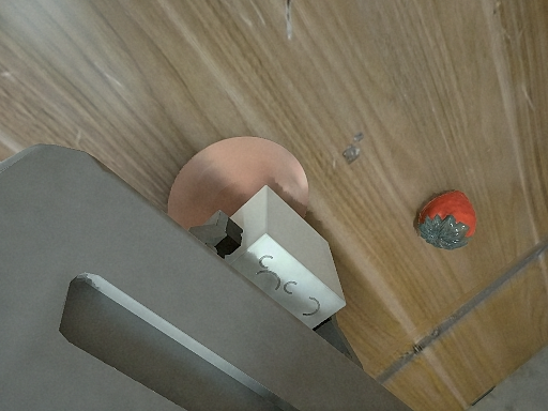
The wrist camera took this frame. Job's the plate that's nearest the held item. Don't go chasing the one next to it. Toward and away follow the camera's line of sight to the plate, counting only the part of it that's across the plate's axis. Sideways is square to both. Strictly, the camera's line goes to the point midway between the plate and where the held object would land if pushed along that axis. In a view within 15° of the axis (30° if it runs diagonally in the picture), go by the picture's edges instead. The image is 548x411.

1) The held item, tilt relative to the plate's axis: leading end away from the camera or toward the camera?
Away
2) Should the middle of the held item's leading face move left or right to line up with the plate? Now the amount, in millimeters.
1.1 mm left
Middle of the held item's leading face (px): x=265, y=242
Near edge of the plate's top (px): x=226, y=180
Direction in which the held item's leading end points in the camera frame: [-0.02, -0.43, 0.90]
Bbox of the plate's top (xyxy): [204, 173, 286, 250]
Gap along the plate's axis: 32.8 mm
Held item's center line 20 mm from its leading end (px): x=265, y=261
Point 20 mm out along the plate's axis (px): x=255, y=228
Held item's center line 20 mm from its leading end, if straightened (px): x=277, y=261
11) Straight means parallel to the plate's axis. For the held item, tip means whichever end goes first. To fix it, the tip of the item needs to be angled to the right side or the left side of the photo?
It needs to be angled to the left side.
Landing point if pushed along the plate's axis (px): x=250, y=216
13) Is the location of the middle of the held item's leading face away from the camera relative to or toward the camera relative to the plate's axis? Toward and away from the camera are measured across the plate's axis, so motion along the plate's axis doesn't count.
Away
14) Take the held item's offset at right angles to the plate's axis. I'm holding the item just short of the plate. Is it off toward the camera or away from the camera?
It's off away from the camera.
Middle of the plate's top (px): x=246, y=213
